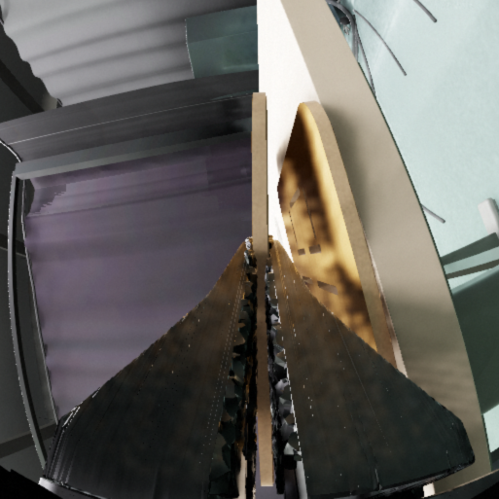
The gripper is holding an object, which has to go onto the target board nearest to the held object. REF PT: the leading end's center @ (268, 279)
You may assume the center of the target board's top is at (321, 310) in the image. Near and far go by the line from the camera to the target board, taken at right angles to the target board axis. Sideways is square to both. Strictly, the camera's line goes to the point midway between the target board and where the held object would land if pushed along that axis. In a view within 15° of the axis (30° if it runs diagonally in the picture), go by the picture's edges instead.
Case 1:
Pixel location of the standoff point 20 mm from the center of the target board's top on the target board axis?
(276, 321)
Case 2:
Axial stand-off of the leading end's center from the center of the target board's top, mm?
19.1 mm
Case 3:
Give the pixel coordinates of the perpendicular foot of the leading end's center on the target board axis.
(278, 320)
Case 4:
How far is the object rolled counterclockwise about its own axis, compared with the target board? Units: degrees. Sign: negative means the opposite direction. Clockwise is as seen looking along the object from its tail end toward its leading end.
-9
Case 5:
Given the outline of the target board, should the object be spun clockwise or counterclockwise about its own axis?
Counterclockwise
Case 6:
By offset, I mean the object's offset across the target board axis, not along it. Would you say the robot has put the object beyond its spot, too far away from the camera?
Yes
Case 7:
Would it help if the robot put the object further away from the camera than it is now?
No
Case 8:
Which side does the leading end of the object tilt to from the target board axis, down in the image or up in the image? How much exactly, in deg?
Down, 12 deg
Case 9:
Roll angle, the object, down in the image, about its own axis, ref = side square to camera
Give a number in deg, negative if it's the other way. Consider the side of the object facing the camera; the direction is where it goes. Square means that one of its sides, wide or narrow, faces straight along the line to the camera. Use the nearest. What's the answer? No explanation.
12
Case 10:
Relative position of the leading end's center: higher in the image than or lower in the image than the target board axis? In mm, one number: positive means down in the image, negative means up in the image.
-19.7
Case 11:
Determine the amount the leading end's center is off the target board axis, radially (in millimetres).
22.0 mm
